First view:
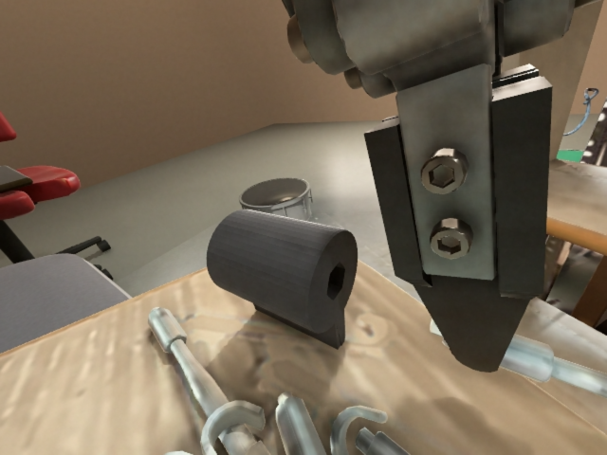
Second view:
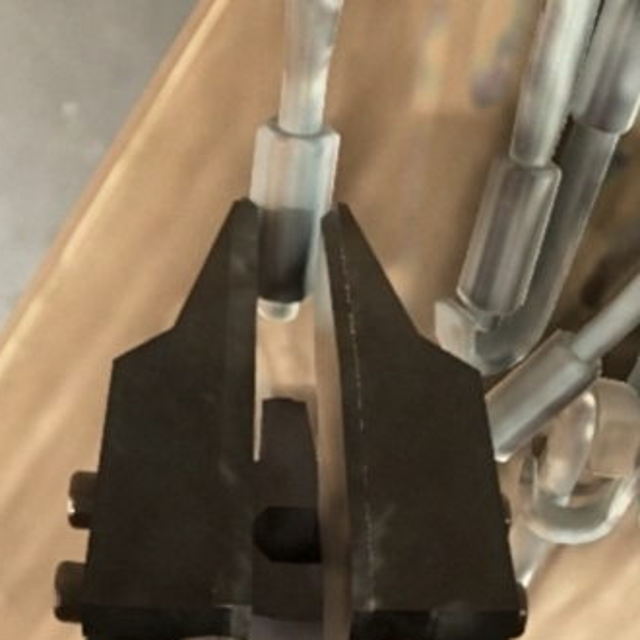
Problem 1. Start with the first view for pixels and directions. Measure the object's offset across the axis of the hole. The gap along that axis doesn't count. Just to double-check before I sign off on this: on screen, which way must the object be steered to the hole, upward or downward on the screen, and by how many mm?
Upward, 3 mm

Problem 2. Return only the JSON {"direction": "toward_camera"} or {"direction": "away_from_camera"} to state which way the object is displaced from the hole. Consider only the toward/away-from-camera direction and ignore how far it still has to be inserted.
{"direction": "away_from_camera"}

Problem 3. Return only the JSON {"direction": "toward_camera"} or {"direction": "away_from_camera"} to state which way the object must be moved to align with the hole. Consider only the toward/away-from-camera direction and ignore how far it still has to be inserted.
{"direction": "toward_camera"}

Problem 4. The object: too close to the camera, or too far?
Too far
